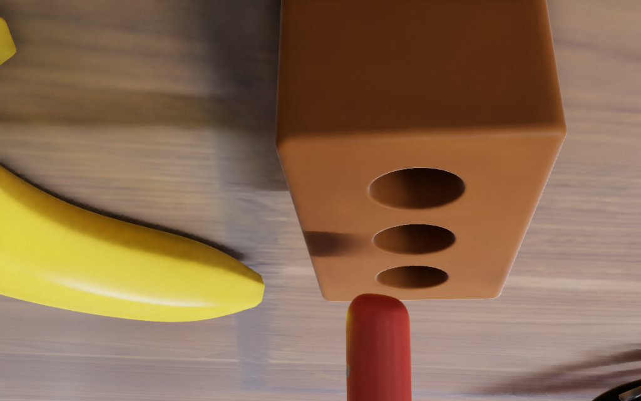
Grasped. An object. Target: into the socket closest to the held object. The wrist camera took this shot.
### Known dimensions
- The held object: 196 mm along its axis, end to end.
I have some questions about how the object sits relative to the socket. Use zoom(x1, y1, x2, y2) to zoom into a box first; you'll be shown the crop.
zoom(240, 141, 500, 401)
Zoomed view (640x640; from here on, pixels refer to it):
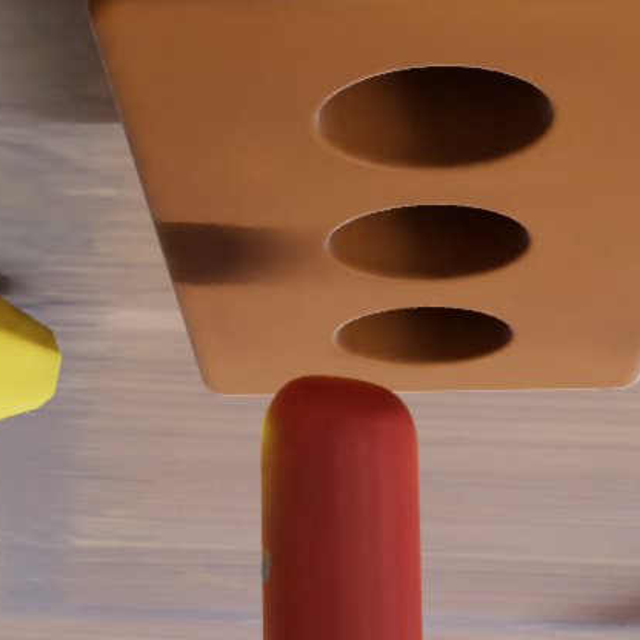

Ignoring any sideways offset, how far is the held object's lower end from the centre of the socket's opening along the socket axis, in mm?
13.8 mm

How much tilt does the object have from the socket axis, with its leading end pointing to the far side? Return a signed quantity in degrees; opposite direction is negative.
1

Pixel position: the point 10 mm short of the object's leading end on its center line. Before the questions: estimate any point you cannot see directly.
[331, 484]

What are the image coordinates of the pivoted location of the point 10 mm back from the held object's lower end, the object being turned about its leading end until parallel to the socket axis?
[340, 484]

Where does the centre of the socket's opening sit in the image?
[427, 245]

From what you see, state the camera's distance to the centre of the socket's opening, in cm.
17.6 cm

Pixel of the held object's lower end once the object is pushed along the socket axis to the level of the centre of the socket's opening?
[335, 252]

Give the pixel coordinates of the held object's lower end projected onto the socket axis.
[433, 378]

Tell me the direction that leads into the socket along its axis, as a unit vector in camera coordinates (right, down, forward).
[0.01, -0.90, 0.44]

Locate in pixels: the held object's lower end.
[338, 383]

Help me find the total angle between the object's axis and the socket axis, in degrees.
5
